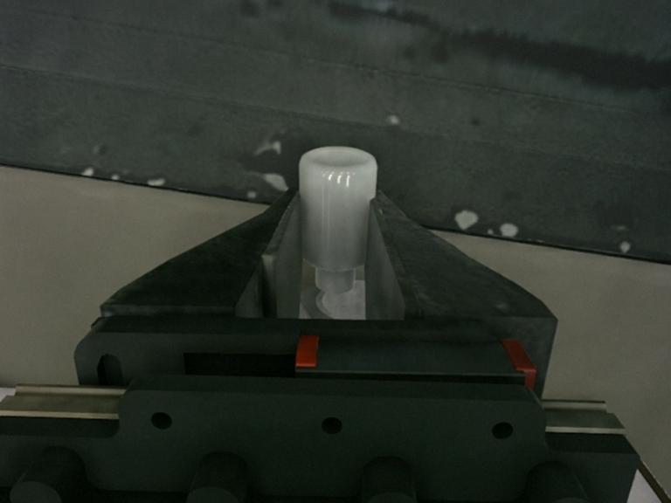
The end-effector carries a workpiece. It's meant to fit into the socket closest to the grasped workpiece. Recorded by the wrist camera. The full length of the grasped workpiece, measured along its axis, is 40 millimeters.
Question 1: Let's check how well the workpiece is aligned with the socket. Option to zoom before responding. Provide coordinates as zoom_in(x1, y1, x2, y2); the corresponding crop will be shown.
zoom_in(170, 70, 480, 380)
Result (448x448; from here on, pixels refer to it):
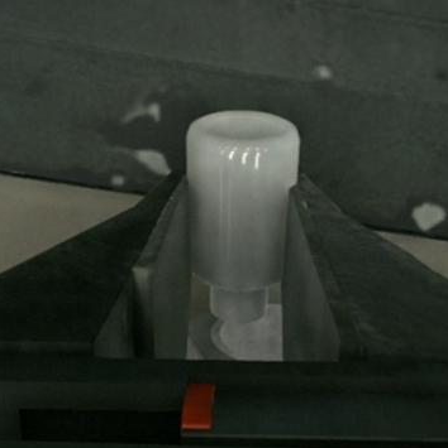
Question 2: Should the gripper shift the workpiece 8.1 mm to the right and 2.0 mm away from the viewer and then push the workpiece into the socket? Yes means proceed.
No. Tilt the workpiece's rear end 6 deg away from the viewer, pivoting on its leading end. Then make that move, and slide it straight in.
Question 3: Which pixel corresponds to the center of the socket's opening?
[276, 333]
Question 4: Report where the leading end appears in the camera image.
[238, 307]
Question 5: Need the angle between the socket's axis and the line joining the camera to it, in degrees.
61 deg
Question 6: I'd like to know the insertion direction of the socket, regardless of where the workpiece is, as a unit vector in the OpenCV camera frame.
[-0.02, 0.91, 0.41]
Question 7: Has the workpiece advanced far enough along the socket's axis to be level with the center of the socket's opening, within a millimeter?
No
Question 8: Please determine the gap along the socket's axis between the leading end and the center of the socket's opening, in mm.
7.0 mm
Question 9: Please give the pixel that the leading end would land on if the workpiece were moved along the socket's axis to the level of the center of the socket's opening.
[238, 336]
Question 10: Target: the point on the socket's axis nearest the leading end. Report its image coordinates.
[277, 304]
